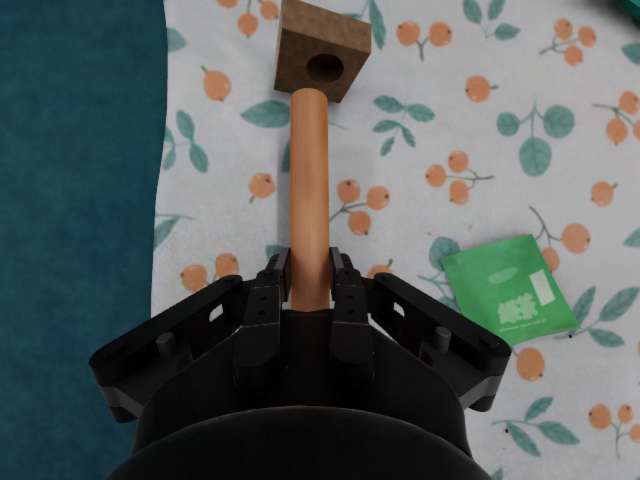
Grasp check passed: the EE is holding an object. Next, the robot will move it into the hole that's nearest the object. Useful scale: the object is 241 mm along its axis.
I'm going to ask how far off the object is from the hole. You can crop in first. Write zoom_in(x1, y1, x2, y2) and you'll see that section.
zoom_in(130, 10, 380, 260)
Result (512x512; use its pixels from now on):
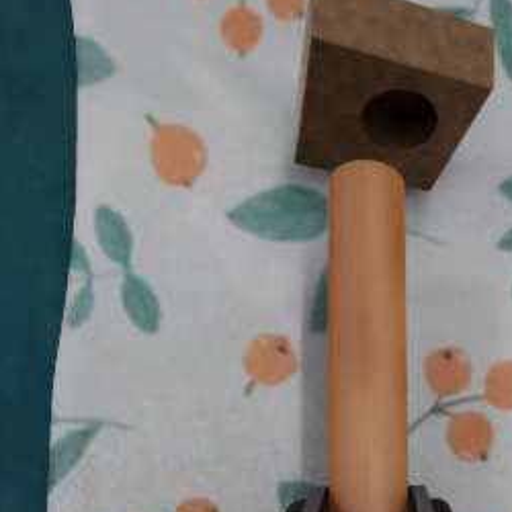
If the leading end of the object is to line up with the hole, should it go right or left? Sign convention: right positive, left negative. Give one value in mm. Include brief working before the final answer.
Leading end at (366, 183), hole at (399, 121)
Gap along the axis ≈ 24.4 mm
Pushed straight in, it lands at (366, 114)
Its miss has a component of 32.6 px left
Scale that way ≈ 2.83 px/mm
Offset = 32.6 / 2.83 = 11.5 mm
Final answer: 11.5
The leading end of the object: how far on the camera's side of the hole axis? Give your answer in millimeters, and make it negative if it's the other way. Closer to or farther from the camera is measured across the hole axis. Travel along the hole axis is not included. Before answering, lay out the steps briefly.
Leading end at (366, 183), hole at (399, 121)
Gap along the axis ≈ 24.4 mm
Pushed straight in, it lands at (366, 114)
Its miss has a component of 6.6 px closer to the camera
Scale that way ≈ 2.28 px/mm
Offset = 6.6 / 2.28 = 2.9 mm
Final answer: 2.9
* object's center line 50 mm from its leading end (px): (367, 326)
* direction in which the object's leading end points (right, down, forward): [-0.01, -1.00, 0.01]
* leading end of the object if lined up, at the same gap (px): (399, 189)
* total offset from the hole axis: 11.9 mm
